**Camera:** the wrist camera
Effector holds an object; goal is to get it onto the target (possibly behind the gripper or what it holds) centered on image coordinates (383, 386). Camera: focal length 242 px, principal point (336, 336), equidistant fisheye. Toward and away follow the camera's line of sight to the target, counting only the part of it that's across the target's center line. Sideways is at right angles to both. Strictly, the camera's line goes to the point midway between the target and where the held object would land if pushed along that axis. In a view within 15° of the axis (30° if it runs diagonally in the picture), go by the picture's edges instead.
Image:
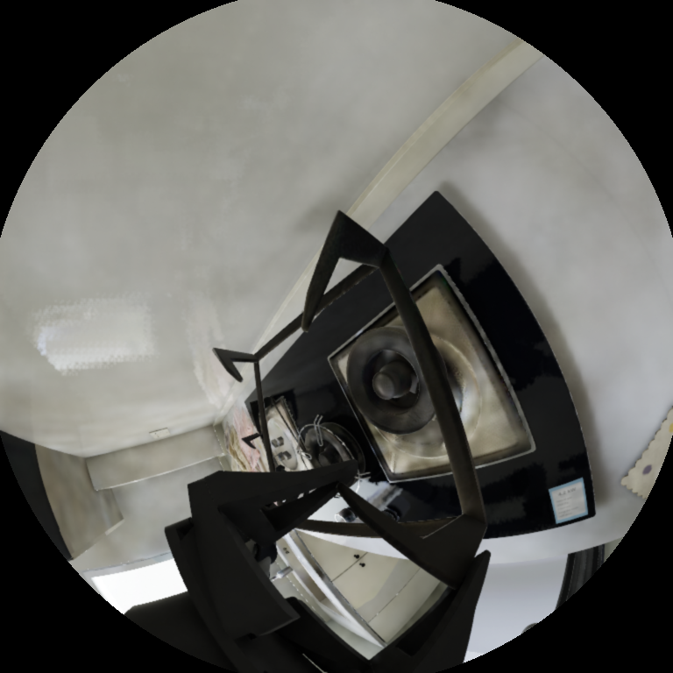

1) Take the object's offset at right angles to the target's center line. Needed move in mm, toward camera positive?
6.4 mm
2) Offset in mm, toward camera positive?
-6.4 mm
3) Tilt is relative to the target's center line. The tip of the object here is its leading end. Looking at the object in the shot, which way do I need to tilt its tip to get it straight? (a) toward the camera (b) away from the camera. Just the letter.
a
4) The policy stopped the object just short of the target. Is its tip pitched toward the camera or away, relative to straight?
Its tip is pitched away from the camera.
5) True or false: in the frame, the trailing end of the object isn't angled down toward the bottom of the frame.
True
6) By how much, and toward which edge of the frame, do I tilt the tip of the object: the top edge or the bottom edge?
15° toward the top edge
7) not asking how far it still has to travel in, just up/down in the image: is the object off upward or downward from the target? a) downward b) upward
a
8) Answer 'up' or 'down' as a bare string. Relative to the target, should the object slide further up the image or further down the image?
up
